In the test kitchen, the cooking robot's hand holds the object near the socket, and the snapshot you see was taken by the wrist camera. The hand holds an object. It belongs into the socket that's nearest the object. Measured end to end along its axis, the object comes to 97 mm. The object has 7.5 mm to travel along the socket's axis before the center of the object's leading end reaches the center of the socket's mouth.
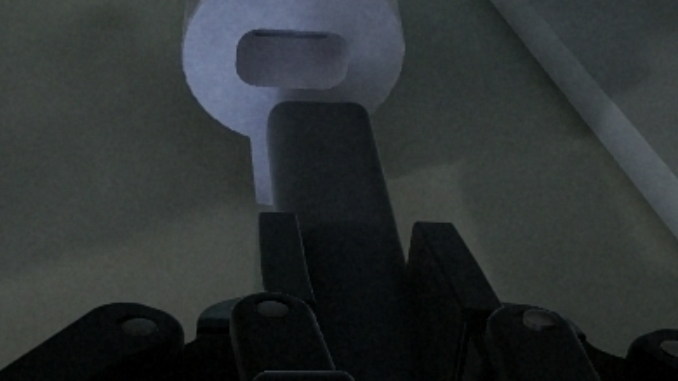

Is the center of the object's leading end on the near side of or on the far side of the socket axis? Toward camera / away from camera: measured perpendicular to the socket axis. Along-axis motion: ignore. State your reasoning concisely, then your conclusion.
Leading end at (315, 116), socket at (292, 60)
Gap along the axis ≈ 7.5 mm
Pushed straight in, it lands at (314, 96)
Its miss has a component of 37.7 px to the far side
Scale that way ≈ 3.43 px/mm
Offset = 37.7 / 3.43 = 11.0 mm
Answer: far side
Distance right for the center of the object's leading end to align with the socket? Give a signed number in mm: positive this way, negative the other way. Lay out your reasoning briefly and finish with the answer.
Leading end at (315, 116), socket at (292, 60)
Gap along the axis ≈ 7.5 mm
Pushed straight in, it lands at (314, 96)
Its miss has a component of 20.1 px right
Scale that way ≈ 4.25 px/mm
Offset = 20.1 / 4.25 = 4.7 mm
Answer: -4.7
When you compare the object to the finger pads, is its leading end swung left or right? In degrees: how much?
3° left
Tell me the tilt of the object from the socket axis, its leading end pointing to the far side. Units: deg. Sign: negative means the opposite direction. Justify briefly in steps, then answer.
Leading end at (315, 116)
50 mm back along its center line: (343, 273)
If it were straight, that would be at (327, 278)
The difference has a component of 3.6 px to the near side
At about 3.33 px/mm, that's 3.6 / 3.33 = 1.1 mm
Its rear end leans asin(1.1 / 50) = 1° that way, so its leading end points to the far side
Answer: +1
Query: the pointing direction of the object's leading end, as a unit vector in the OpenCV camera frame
[-0.04, -0.70, 0.71]
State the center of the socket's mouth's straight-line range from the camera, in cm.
21.4 cm
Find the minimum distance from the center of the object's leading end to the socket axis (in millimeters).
12.0
